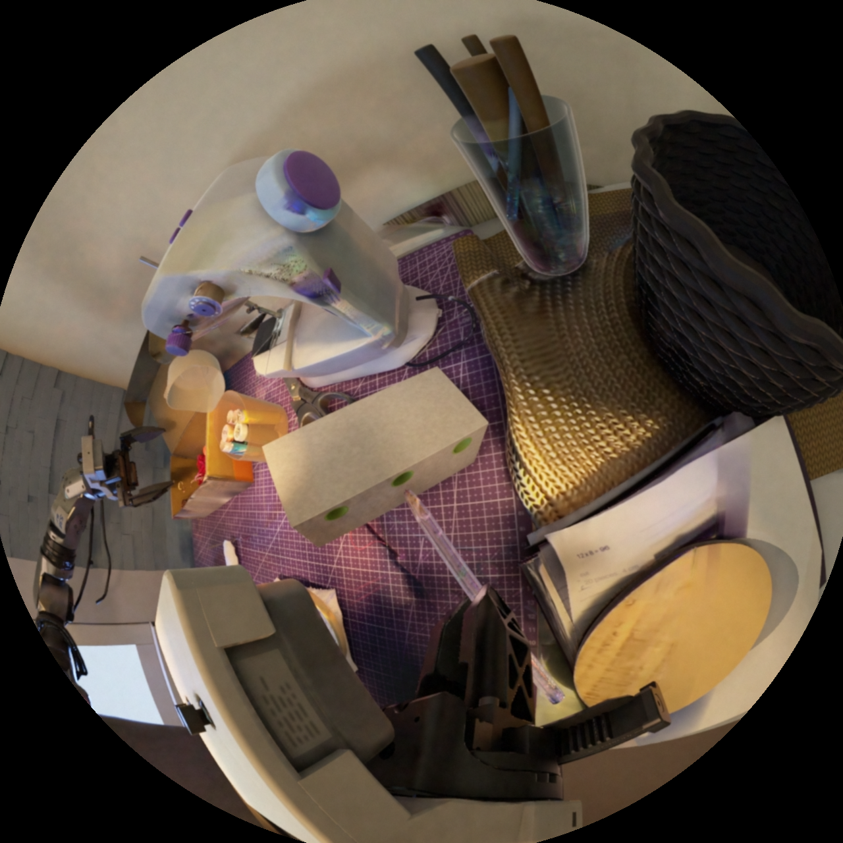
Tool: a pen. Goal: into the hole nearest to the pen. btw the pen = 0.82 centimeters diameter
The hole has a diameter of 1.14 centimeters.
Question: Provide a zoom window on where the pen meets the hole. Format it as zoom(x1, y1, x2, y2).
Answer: zoom(350, 450, 450, 550)
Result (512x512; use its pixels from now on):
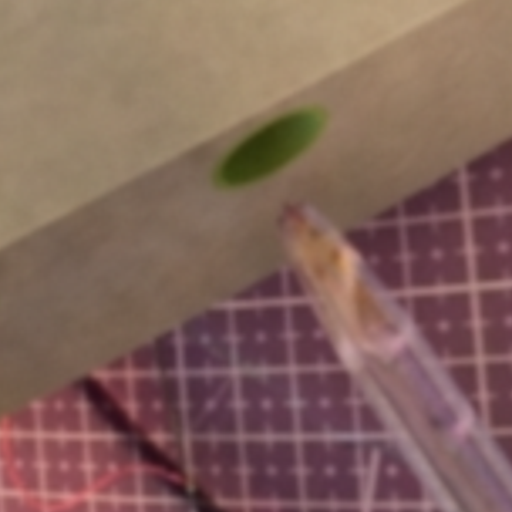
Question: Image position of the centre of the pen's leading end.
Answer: (286, 203)
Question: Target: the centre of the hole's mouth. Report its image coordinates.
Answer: (270, 148)
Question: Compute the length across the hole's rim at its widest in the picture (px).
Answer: 114
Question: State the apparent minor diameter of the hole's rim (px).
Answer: 43
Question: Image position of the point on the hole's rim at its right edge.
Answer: (318, 117)
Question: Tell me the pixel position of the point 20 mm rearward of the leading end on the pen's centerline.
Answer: (388, 359)
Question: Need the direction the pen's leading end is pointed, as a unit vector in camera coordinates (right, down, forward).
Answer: [-0.53, -0.70, 0.47]
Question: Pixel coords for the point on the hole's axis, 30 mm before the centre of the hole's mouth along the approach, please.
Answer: (435, 395)
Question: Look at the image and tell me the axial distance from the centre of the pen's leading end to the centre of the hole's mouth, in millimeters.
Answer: 2
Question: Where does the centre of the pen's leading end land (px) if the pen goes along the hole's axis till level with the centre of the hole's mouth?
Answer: (275, 187)
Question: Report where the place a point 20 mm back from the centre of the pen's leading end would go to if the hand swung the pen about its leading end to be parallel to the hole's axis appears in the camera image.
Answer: (388, 358)
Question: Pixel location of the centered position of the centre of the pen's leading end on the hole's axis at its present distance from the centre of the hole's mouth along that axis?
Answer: (282, 166)
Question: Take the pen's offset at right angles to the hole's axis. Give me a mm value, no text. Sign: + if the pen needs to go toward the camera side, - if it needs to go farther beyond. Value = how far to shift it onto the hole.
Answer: 10
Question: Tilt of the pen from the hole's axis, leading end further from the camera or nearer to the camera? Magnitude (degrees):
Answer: 0 degrees
